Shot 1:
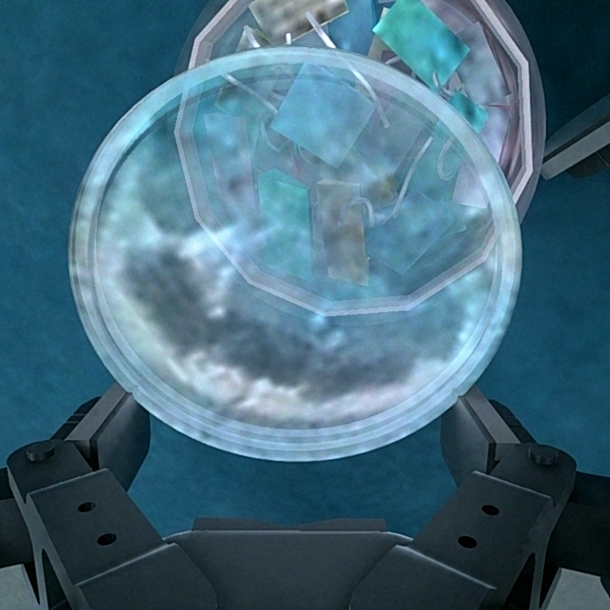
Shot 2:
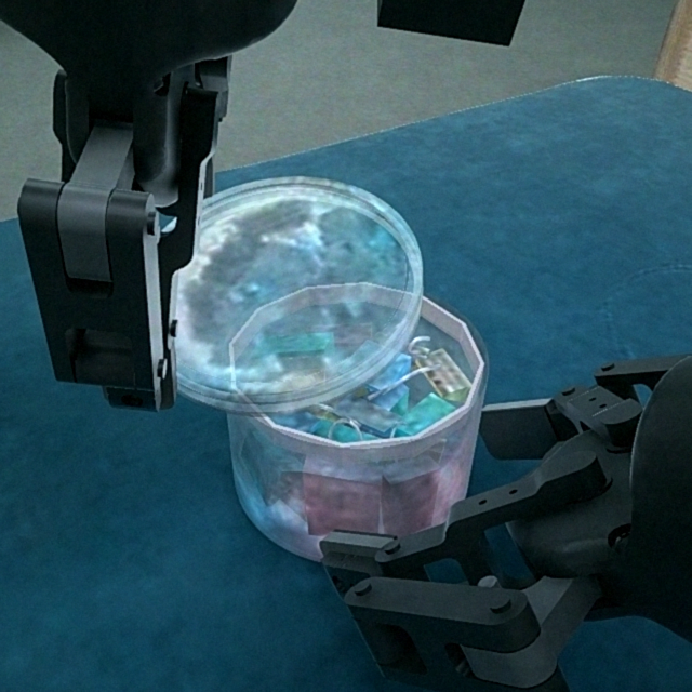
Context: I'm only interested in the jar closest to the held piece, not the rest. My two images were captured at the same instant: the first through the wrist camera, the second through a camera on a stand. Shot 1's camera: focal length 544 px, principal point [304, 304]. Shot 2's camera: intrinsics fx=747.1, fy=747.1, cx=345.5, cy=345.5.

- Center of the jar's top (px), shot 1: [341, 150]
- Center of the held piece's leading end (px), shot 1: [295, 272]
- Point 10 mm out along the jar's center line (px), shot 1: [334, 154]
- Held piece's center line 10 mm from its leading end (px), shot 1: [295, 290]
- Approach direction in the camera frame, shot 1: [0.25, -0.36, 0.90]
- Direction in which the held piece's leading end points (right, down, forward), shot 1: [0.01, -0.47, 0.88]
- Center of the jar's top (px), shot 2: [355, 353]
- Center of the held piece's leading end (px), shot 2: [280, 296]
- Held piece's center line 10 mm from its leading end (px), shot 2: [275, 277]
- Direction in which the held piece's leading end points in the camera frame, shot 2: [0.10, 0.61, 0.79]
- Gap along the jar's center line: 19.9 mm
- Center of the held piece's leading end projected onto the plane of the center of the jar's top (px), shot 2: [282, 339]
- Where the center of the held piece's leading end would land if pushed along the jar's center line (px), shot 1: [314, 250]
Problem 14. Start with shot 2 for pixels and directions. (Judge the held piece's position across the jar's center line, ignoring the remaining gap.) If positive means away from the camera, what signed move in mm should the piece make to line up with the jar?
-8.4 mm
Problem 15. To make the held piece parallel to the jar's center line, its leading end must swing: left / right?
Left
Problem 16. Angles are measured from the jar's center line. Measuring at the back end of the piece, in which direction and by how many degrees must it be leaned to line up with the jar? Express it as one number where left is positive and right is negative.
-7°
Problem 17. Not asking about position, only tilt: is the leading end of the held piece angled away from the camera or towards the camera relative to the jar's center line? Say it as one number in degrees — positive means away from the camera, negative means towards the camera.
13
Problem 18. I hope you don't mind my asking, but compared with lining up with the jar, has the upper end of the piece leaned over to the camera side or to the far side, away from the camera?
Camera side
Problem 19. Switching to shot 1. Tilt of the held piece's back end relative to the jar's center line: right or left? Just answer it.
Right
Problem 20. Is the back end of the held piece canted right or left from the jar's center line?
Right
